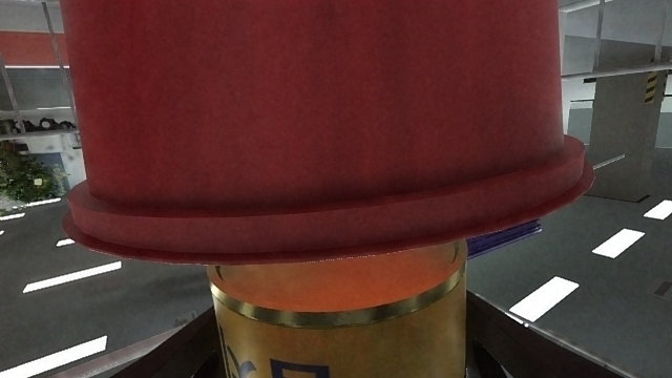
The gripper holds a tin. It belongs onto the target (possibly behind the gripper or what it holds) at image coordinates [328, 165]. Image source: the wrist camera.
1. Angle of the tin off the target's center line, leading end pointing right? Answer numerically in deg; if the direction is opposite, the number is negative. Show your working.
Leading end at (336, 239)
30 mm back along its center line: (343, 325)
If it were straight, that would be at (343, 323)
The difference has a component of 0.8 px left
At about 3.05 px/mm, that's 0.8 / 3.05 = 0.3 mm
Its back end leans asin(0.3 / 30) = 1° that way, so its leading end points right
Final answer: 1

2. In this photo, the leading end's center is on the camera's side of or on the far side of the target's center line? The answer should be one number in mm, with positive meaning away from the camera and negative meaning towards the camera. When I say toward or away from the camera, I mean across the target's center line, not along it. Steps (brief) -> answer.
Leading end at (336, 239), target at (328, 165)
Gap along the axis ≈ 24.1 mm
Pushed straight on, it lands at (329, 161)
Its miss has a component of 3.9 px away from the camera
Scale that way ≈ 0.58 px/mm
Offset = 3.9 / 0.58 = 6.7 mm
Final answer: 6.7

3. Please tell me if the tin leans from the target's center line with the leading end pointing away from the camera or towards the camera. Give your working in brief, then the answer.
Leading end at (336, 239)
30 mm back along its center line: (343, 325)
If it were straight, that would be at (343, 323)
The difference has a component of 1.6 px towards the camera
At about 2.01 px/mm, that's 1.6 / 2.01 = 0.8 mm
Its back end leans asin(0.8 / 30) = 2° that way, so its leading end points away from the camera
Final answer: away

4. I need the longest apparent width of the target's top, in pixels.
538 px

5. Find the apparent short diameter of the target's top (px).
115 px

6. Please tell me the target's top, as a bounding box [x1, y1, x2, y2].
[60, 140, 594, 263]

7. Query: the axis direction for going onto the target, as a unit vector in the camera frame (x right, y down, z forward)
[-0.08, -0.97, -0.24]

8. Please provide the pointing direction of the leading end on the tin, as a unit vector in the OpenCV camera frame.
[-0.08, -0.97, -0.21]
